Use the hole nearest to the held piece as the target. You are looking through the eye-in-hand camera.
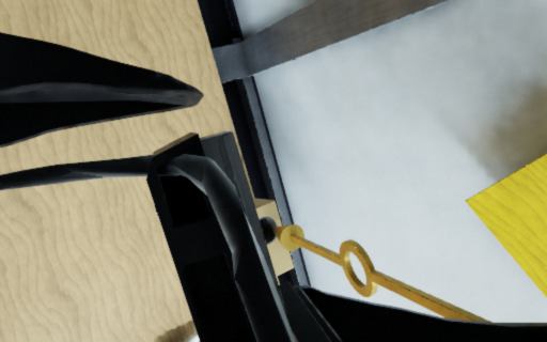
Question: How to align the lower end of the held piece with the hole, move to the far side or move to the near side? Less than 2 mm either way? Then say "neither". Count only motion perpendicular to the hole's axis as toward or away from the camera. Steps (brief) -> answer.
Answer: Leading end at [273, 228], hole at [265, 230]
Gap along the axis ≈ 2.4 mm
Pushed straight in, it lands at [271, 228]
Its miss has a component of 5.6 px to the far side
Scale that way ≈ 1.24 px/mm
Offset = 5.6 / 1.24 = 4.5 mm
So: near side
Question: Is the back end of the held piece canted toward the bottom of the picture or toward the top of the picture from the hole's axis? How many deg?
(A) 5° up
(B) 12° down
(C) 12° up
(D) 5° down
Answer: D
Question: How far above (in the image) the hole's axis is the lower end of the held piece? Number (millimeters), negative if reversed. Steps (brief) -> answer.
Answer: Leading end at [273, 228], hole at [265, 230]
Gap along the axis ≈ 2.4 mm
Pushed straight in, it lands at [271, 228]
Its miss has a component of 3.8 px toward the top of the picture
Scale that way ≈ 1.44 px/mm
Offset = 3.8 / 1.44 = 2.6 mm
So: 2.6
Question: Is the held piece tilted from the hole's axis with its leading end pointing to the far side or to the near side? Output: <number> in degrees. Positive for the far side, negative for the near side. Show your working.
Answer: Leading end at [273, 228]
50 mm back along its center line: [302, 242]
If it were straight, that would be at [314, 237]
The difference has a component of 9.1 px to the near side
At about 1.38 px/mm, that's 9.1 / 1.38 = 6.6 mm
Its back end leans asin(6.6 / 50) = 8° that way, so its leading end points to the far side
So: 8
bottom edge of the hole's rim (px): [262, 243]
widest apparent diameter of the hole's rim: 26 px
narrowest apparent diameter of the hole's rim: 22 px
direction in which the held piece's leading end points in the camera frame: [-0.35, -0.05, 0.93]
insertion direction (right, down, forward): [-0.49, 0.00, 0.87]
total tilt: 9°
